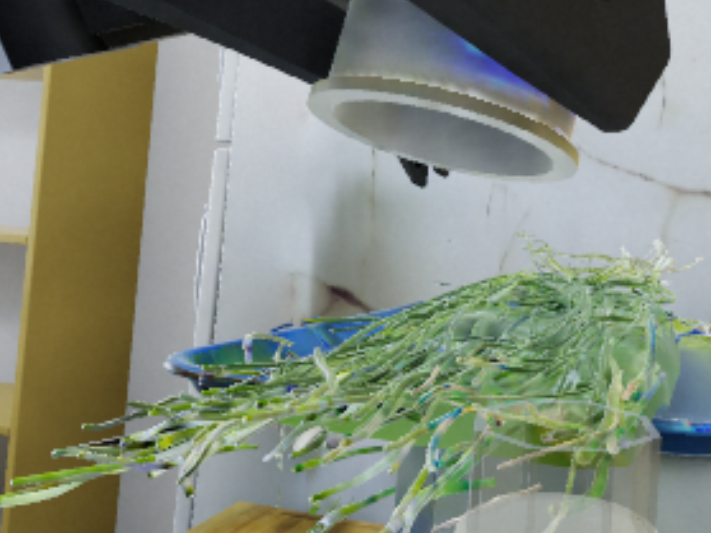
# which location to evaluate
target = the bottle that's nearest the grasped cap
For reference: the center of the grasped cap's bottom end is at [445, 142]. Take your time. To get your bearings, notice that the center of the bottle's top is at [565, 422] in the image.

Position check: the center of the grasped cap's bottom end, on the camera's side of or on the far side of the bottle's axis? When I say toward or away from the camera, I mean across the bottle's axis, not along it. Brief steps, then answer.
Lower end at [445, 142], bottle at [565, 422]
Gap along the axis ≈ 35.1 mm
Pushed straight on, it lands at [424, 434]
Its miss has a component of 17.4 px towards the camera
Scale that way ≈ 2.25 px/mm
Offset = 17.4 / 2.25 = 7.7 mm
Final answer: camera's side
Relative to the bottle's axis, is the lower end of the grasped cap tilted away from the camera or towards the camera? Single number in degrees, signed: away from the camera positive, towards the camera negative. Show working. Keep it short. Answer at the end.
If it were straight, the grasped cap would be seen about 96° from end-on
It's seen about 103° from end-on
Its back end leans 103 - 96 = 7° away from the camera, so its lower end points towards the camera
Final answer: -7
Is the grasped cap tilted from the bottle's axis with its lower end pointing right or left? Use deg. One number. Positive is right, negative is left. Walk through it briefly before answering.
Lower end at [445, 142]
10 mm back along its center line: [464, 66]
If it were straight, that would be at [451, 61]
The difference has a component of 12.2 px right
At about 8.23 px/mm, that's 12.2 / 8.23 = 1.5 mm
Its back end leans asin(1.5 / 10) = 9° that way, so its lower end points left
Final answer: -9
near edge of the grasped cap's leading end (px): [435, 101]
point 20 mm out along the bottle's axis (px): [575, 272]
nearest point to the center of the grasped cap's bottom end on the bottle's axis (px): [583, 159]
